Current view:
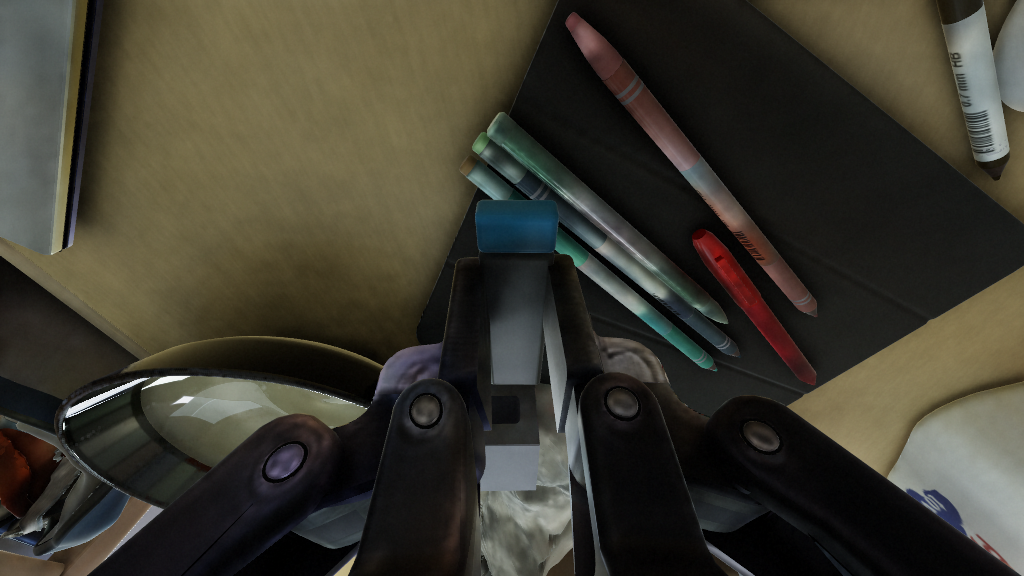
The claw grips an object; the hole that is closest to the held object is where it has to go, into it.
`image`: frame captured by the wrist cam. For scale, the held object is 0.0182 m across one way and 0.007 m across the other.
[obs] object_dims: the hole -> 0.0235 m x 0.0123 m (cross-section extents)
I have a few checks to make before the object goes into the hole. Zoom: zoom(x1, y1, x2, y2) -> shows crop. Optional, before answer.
zoom(380, 120, 690, 430)
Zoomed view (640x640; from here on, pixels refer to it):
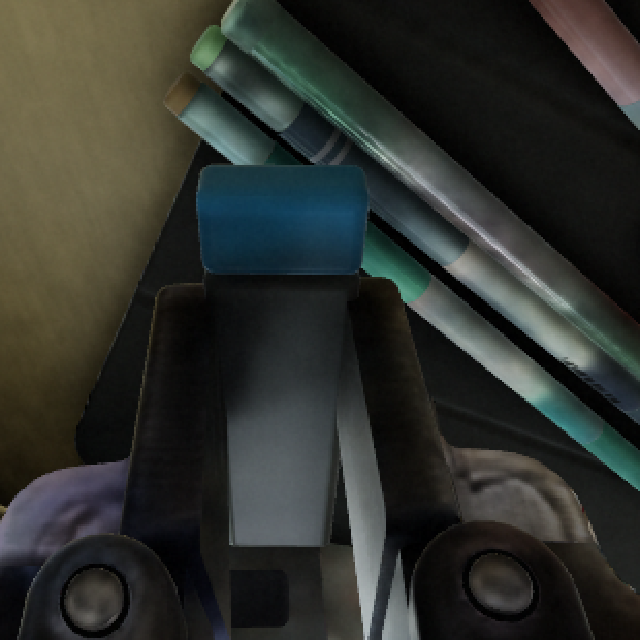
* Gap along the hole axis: 18 mm
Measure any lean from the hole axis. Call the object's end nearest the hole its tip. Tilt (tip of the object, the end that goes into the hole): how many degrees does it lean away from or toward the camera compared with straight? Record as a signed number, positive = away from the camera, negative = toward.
7°
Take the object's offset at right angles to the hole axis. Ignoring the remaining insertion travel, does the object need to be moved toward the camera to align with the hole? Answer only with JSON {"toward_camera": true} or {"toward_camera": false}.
{"toward_camera": true}
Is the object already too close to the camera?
No
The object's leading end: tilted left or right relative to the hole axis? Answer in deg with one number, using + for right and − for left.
0
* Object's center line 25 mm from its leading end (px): (279, 446)
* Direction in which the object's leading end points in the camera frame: [0.00, 0.71, 0.71]
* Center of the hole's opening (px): (228, 597)
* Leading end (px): (278, 531)
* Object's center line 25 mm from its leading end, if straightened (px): (278, 431)
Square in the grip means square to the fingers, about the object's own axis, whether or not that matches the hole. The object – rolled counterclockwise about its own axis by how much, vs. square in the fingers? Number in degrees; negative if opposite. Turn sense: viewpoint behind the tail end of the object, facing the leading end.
-2
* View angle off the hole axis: 32 deg
